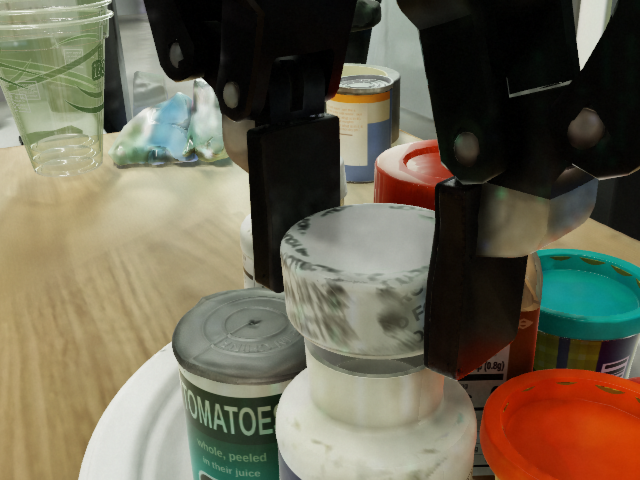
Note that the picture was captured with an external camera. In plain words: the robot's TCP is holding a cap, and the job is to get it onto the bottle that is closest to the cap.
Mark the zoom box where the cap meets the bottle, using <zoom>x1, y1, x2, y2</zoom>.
<zoom>250, 200, 490, 440</zoom>
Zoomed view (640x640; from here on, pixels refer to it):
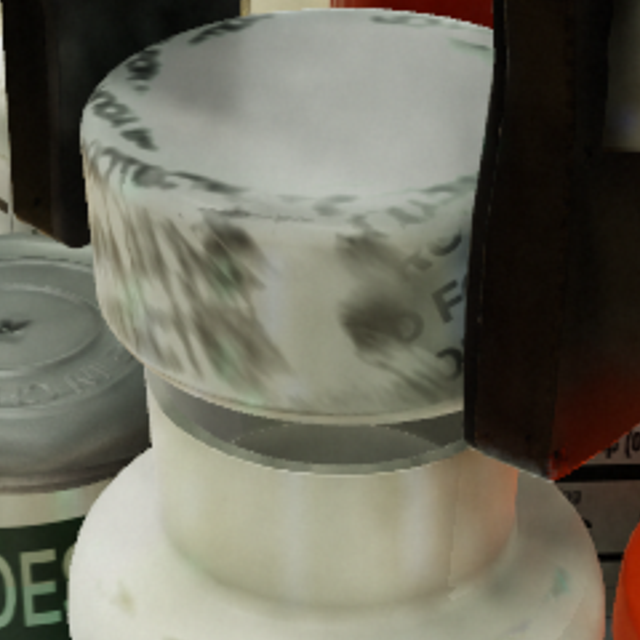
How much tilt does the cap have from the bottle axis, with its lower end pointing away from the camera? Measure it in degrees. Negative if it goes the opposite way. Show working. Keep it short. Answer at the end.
Lower end at [341, 295]
10 mm back along its center line: [340, 183]
If it were straight, that would be at [341, 181]
The difference has a component of 1.3 px toward the camera
At about 5.88 px/mm, that's 1.3 / 5.88 = 0.2 mm
Its back end leans asin(0.2 / 10) = 1° that way, so its lower end points away from the camera
Answer: 1
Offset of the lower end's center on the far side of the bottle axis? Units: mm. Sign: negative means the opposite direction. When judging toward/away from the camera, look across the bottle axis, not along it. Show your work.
Lower end at [341, 295], bottle at [335, 361]
Gap along the axis ≈ 7.9 mm
Pushed straight on, it lands at [340, 380]
Its miss has a component of 18.3 px toward the camera
Scale that way ≈ 6.65 px/mm
Offset = 18.3 / 6.65 = 2.8 mm
Answer: -2.8
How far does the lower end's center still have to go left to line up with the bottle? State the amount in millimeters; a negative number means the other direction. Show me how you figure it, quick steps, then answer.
Lower end at [341, 295], bottle at [335, 361]
Gap along the axis ≈ 7.9 mm
Pushed straight on, it lands at [340, 380]
Its miss has a component of 5.2 px right
Scale that way ≈ 12.35 px/mm
Offset = 5.2 / 12.35 = 0.4 mm
Answer: 0.4
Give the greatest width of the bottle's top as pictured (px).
384
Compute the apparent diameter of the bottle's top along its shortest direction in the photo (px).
207
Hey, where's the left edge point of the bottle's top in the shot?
[143, 358]
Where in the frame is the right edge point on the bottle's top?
[530, 365]
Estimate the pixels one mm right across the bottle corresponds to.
12.3
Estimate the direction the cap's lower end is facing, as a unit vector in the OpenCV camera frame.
[0.04, 0.90, 0.43]
